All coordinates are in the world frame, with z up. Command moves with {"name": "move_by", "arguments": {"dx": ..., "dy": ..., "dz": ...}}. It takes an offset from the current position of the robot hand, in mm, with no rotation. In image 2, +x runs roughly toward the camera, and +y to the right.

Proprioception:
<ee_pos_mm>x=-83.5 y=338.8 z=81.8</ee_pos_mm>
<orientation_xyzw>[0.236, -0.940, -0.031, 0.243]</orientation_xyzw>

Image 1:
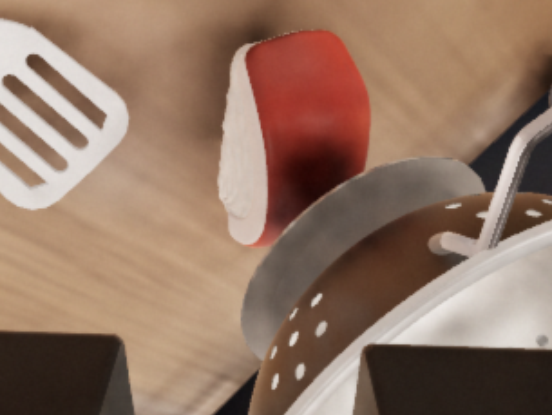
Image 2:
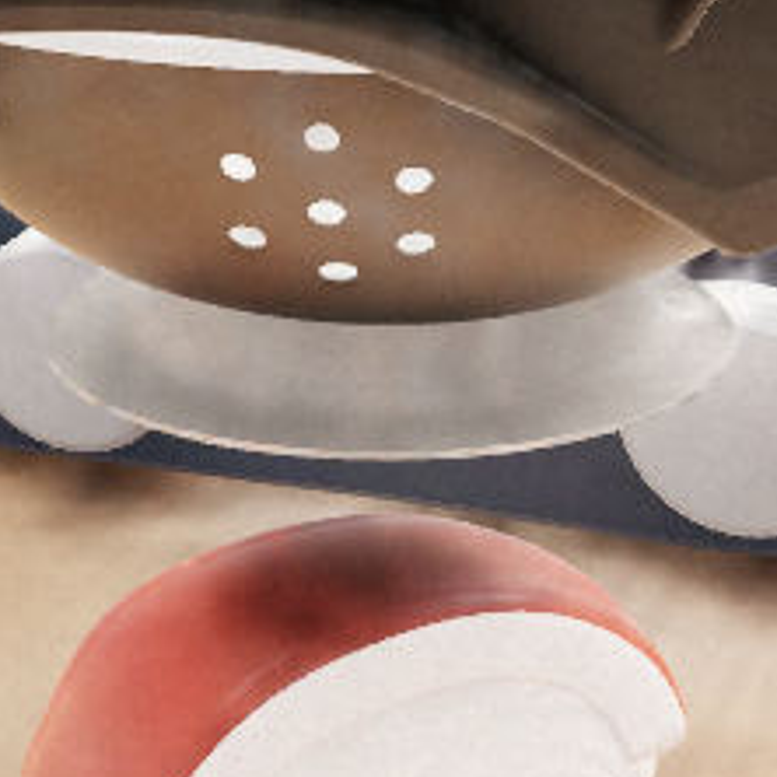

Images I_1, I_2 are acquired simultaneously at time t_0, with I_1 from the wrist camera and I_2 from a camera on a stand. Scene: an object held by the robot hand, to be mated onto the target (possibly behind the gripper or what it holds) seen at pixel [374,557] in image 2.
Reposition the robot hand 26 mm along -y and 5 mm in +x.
{"name": "move_by", "arguments": {"dx": 5.0, "dy": -26.0, "dz": 0.0}}

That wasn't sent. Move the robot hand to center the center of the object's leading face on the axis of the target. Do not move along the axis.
{"name": "move_by", "arguments": {"dx": 3.8, "dy": -1.9, "dz": 0.0}}

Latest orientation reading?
[0.236, -0.940, -0.031, 0.243]
